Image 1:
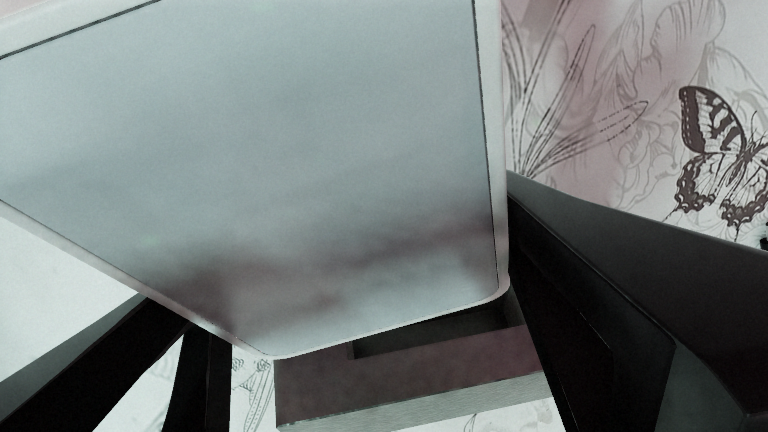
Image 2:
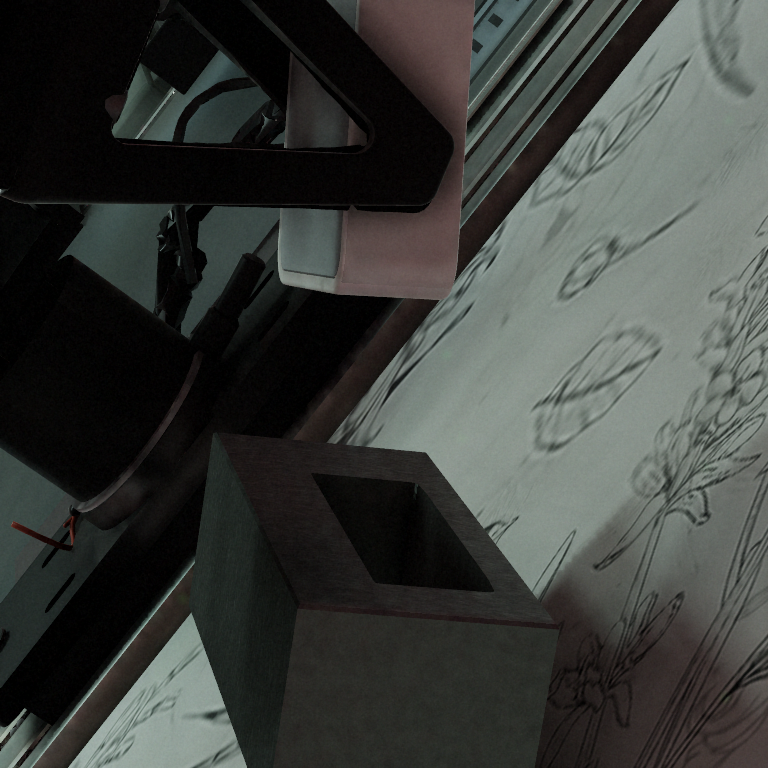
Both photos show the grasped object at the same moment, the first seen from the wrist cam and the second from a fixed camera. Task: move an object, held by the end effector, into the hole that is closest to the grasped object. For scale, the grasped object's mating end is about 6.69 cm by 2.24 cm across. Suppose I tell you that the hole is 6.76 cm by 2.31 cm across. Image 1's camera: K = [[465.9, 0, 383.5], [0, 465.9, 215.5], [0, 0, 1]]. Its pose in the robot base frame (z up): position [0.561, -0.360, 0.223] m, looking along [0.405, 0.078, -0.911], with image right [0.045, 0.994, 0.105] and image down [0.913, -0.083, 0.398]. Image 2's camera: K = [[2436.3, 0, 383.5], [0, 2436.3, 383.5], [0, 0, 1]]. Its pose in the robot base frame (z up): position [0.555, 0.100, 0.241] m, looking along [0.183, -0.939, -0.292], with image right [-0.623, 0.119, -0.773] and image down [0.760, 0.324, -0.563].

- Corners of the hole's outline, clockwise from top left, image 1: [339, 300], [515, 266], [537, 321], [347, 360]
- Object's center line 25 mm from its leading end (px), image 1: [351, 254]
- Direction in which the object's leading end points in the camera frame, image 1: [0.24, 0.50, 0.83]
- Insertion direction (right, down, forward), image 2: [-0.15, 0.96, 0.23]

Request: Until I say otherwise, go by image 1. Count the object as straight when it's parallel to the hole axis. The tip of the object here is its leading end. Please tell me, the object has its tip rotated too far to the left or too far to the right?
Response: Too far to the right.

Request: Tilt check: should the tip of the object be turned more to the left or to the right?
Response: left
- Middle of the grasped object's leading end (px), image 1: [378, 294]

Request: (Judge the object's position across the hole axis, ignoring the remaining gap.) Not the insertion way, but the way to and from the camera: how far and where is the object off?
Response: 14 mm too close to the camera
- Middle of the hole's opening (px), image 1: [435, 310]
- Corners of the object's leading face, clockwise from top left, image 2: [277, 283], [380, 289], [452, 301], [337, 295]

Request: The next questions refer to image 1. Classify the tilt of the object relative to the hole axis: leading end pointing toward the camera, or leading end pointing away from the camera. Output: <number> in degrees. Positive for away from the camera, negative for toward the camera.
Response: 5

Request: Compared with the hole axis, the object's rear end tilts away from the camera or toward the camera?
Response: Toward
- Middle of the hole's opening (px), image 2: [398, 529]
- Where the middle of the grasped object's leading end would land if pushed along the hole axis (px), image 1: [387, 348]

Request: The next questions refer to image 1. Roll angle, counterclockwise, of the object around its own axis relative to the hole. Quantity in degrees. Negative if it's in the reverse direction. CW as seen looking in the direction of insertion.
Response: 0
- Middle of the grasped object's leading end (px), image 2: [360, 292]
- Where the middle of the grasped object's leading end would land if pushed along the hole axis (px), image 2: [328, 493]
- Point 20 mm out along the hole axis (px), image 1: [437, 284]
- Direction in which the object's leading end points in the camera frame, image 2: [-0.06, 1.00, 0.06]
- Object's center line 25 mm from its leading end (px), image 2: [367, 163]
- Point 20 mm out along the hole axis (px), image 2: [414, 429]
